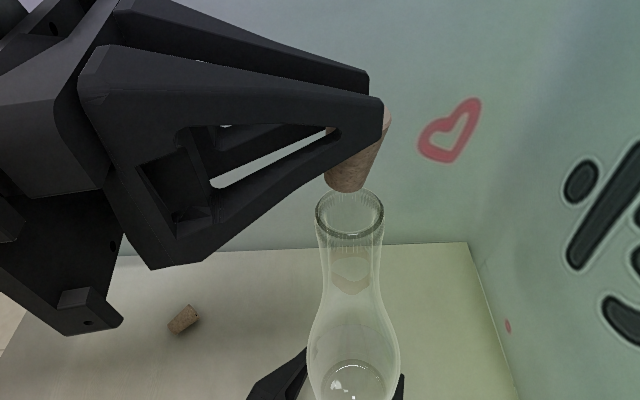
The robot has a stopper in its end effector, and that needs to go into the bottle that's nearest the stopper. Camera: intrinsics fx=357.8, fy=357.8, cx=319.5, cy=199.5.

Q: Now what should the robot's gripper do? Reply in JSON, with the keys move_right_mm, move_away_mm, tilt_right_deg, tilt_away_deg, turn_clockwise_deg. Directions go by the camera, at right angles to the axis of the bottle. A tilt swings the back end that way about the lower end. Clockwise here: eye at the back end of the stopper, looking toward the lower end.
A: {"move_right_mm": 1.7, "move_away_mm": -11.6, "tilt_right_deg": -11, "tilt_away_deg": -1, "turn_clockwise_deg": 0}
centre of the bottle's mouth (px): (349, 208)
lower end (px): (343, 179)
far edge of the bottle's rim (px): (348, 188)
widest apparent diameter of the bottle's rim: 55 px
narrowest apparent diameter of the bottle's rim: 42 px
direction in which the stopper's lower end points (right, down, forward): [-0.11, 0.67, 0.74]
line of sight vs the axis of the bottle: 40°
